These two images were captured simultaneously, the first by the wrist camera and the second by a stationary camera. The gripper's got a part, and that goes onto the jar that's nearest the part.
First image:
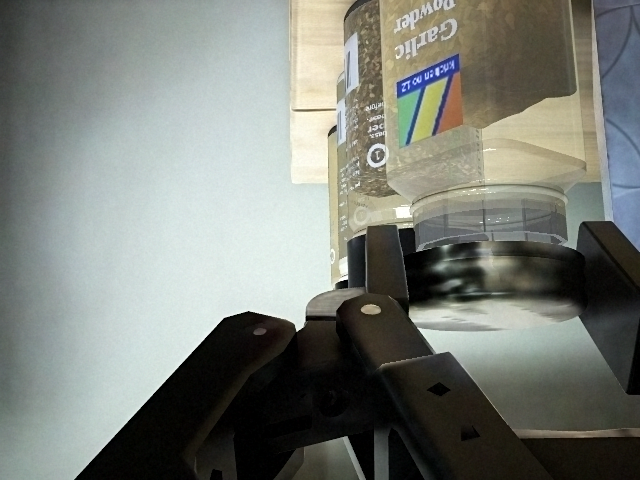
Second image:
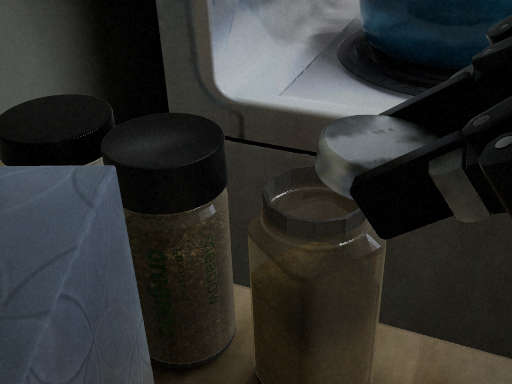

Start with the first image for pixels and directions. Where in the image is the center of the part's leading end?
(484,266)
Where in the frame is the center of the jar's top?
(489,246)
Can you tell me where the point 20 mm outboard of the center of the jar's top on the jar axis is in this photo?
(494,324)
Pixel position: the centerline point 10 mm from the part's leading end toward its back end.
(487,309)
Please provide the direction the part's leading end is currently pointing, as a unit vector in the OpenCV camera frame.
[0.00, -0.96, 0.28]
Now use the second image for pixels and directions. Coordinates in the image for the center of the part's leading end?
(378,171)
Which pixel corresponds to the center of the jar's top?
(316,191)
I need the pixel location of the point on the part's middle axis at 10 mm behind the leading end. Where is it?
(383,145)
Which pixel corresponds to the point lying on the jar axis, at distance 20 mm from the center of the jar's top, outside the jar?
(318,140)
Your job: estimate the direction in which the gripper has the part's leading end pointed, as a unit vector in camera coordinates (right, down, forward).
[-0.06, 0.83, 0.55]
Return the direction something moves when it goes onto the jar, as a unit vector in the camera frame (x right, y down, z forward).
[0.02, 0.85, 0.53]
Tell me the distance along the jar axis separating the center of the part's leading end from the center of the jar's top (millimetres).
8.5 mm
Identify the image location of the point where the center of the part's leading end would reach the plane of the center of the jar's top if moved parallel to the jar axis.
(376,191)
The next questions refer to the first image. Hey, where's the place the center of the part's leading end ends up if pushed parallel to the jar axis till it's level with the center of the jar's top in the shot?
(482,230)
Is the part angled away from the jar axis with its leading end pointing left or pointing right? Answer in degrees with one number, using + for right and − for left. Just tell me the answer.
-1
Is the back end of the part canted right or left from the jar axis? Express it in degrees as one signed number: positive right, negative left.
1
